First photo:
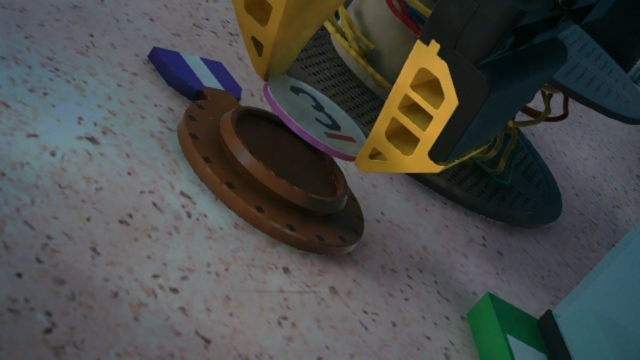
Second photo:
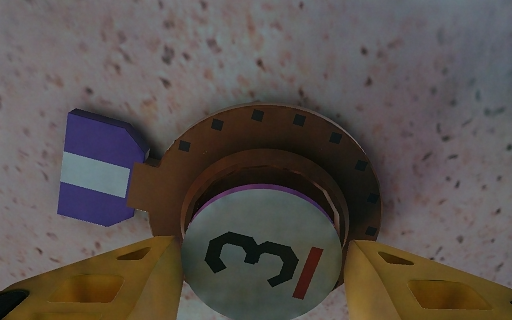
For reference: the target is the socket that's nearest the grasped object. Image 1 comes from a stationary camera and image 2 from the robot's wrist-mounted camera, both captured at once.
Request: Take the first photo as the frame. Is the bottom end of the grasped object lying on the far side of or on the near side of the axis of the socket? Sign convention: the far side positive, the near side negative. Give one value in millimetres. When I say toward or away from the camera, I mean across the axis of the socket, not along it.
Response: 2.3
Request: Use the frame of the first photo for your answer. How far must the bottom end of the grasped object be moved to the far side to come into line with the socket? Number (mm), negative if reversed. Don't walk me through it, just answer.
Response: -2.3
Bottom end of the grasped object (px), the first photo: (313, 121)
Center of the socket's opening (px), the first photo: (290, 152)
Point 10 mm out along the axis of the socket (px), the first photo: (307, 129)
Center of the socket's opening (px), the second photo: (264, 233)
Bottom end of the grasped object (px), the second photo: (261, 253)
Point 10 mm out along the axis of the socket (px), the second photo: (264, 254)
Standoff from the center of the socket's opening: 12.5 mm
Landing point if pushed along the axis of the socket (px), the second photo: (261, 227)
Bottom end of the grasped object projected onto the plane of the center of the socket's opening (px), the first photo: (291, 150)
